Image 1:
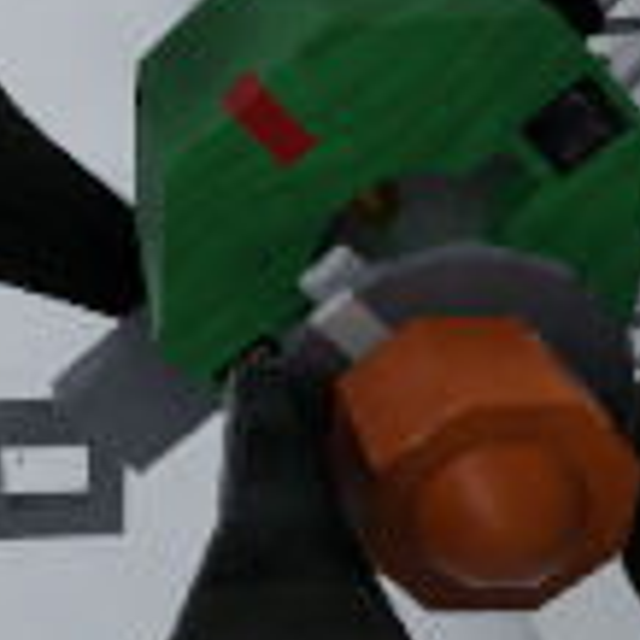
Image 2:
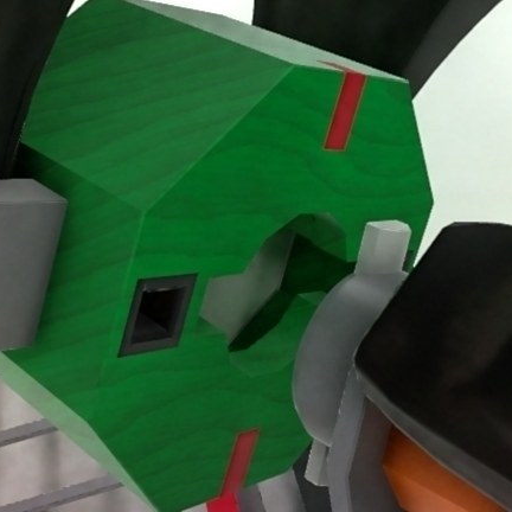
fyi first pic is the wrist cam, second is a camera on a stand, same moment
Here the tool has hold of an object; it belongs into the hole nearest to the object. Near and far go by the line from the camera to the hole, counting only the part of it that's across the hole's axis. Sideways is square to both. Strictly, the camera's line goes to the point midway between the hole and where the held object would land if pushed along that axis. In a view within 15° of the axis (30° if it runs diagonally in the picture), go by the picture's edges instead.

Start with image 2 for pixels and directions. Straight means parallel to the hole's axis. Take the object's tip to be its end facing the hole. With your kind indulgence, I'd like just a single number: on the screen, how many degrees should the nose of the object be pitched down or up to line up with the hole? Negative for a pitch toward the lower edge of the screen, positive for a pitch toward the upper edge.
+4°

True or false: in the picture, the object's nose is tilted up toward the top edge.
False

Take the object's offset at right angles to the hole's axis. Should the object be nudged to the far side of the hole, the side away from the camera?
Yes
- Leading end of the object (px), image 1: [410, 343]
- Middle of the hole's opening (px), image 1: [409, 257]
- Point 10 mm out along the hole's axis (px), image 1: [433, 297]
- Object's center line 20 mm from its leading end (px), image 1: [462, 440]
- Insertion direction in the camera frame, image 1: [-0.04, -0.49, 0.87]
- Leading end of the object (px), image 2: [342, 346]
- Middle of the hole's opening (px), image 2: [289, 295]
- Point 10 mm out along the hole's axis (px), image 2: [343, 325]
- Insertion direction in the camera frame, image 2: [-0.72, -0.34, 0.60]
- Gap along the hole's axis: 14.0 mm
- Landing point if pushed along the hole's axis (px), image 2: [264, 300]
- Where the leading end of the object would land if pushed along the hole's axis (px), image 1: [377, 284]

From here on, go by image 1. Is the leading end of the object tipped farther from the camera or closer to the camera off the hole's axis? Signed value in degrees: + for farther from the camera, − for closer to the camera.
+4
